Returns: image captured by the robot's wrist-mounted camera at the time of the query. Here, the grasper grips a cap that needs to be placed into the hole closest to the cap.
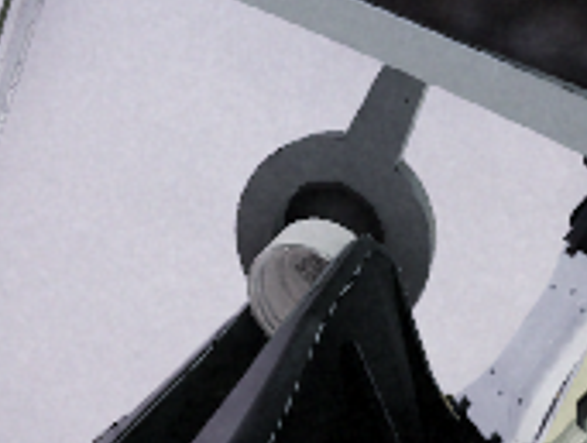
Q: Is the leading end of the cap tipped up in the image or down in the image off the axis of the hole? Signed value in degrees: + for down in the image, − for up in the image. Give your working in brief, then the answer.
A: Leading end at x=324, y=269
10 mm back along its center line: x=310, y=293
If it were straight, that would be at x=312, y=285
The difference has a component of 8.7 px down in the image
At about 4.21 px/mm, that's 8.7 / 4.21 = 2.1 mm
Its rear end leans asin(2.1 / 10) = 12° that way, so its leading end points up in the image
=> -12

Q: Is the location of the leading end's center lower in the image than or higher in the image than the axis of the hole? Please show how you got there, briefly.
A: Leading end at x=324, y=269, hole at x=327, y=239
Gap along the axis ≈ 8.6 mm
Pushed straight in, it lands at x=334, y=257
Its miss has a component of 17.1 px down in the image
Scale that way ≈ 3.69 px/mm
Offset = 17.1 / 3.69 = 4.6 mm
=> Lower
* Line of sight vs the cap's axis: 39°
